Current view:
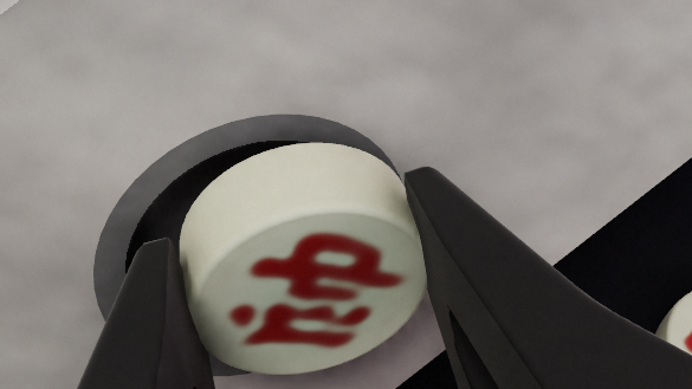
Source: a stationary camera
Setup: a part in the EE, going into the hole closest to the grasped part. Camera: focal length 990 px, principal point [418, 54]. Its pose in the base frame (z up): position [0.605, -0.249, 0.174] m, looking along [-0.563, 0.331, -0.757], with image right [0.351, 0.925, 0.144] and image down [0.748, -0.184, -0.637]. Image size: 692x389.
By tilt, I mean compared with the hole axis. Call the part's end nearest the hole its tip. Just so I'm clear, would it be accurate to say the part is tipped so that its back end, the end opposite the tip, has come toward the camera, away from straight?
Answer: No

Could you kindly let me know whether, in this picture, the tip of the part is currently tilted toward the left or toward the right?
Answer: The tip is tilted toward the right.

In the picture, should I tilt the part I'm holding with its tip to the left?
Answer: Yes

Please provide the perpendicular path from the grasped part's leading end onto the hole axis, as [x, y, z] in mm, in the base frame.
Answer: [2.2, -3.7, -5.2]

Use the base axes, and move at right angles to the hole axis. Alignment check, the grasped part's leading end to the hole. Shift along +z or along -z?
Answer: -z

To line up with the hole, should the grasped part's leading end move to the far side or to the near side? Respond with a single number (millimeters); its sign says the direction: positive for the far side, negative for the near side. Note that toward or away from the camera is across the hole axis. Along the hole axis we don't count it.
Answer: 4.5

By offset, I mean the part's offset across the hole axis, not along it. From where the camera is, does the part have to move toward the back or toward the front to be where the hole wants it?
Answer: back

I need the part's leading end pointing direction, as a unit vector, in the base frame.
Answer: [-0.96, 0.11, -0.26]
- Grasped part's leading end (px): [296, 227]
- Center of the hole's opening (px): [260, 252]
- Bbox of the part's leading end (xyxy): [178, 138, 407, 306]
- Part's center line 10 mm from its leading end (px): [313, 294]
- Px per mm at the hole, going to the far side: 6.4
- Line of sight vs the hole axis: 41°
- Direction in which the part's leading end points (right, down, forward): [-0.27, -0.57, 0.77]
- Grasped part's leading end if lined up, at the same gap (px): [268, 273]
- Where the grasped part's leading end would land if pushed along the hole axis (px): [287, 207]
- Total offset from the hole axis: 6.7 mm
